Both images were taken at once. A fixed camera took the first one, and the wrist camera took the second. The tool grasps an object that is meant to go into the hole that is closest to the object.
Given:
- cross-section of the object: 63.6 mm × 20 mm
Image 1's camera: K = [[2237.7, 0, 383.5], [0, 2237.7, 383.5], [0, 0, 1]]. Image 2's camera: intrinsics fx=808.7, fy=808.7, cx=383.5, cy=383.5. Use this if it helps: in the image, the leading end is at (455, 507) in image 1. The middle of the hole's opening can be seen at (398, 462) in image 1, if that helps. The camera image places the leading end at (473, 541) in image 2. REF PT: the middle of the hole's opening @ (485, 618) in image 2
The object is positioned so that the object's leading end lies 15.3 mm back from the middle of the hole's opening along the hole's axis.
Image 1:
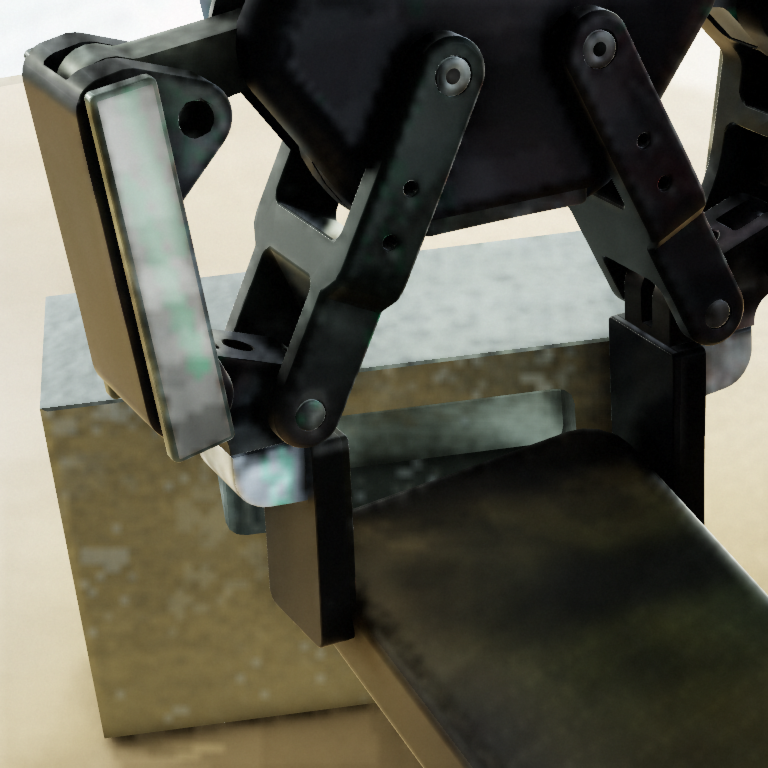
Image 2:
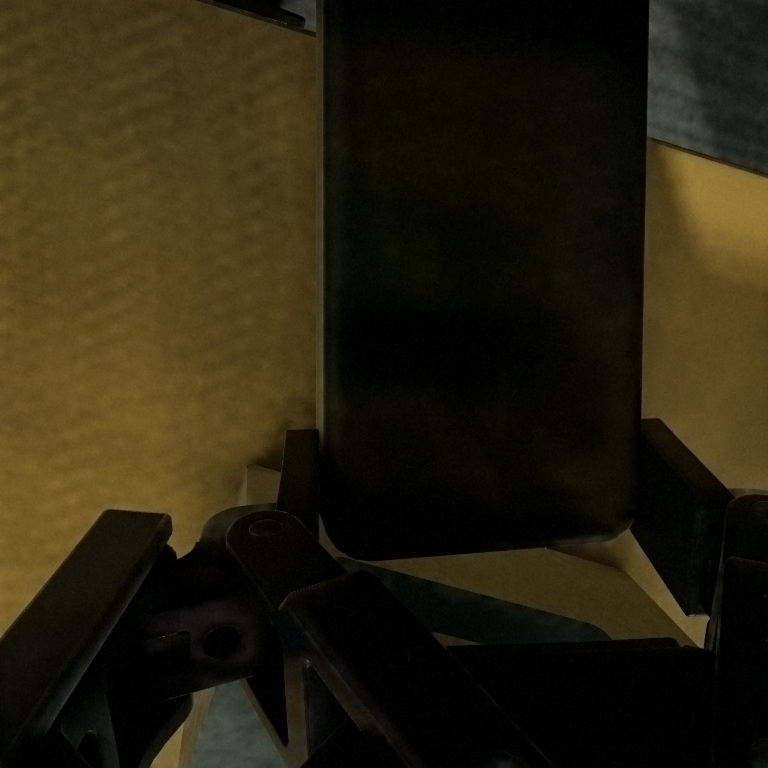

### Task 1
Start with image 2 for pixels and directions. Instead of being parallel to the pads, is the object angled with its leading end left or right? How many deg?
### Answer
0°

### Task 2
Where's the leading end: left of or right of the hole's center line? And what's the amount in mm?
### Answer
8 mm left

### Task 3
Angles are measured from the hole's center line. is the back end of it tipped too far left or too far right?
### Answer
left

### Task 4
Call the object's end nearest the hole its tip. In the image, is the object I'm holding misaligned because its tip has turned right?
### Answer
Yes

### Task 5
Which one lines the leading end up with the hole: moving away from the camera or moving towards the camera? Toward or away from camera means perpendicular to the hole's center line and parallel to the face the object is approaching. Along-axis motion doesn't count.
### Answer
Away
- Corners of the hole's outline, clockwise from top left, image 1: (210, 432), (575, 386), (580, 492), (226, 537)
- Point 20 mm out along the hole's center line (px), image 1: (410, 524)
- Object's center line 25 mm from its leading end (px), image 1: (522, 588)
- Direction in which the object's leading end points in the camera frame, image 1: [-0.44, -0.52, 0.73]
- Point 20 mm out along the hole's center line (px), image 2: (520, 533)
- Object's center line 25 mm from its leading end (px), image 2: (474, 421)
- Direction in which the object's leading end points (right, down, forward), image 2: [0.01, 0.99, 0.15]
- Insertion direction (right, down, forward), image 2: [-0.34, 0.93, 0.17]
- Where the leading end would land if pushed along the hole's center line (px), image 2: (447, 606)
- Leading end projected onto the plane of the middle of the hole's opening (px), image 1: (445, 460)

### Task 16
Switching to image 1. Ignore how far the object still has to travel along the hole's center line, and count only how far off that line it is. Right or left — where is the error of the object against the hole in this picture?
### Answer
Right

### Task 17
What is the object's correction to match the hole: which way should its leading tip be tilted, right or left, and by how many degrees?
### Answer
Right, 19 degrees

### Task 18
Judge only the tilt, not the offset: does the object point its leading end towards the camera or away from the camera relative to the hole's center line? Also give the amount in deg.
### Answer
7° towards

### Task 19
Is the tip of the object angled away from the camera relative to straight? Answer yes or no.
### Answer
no
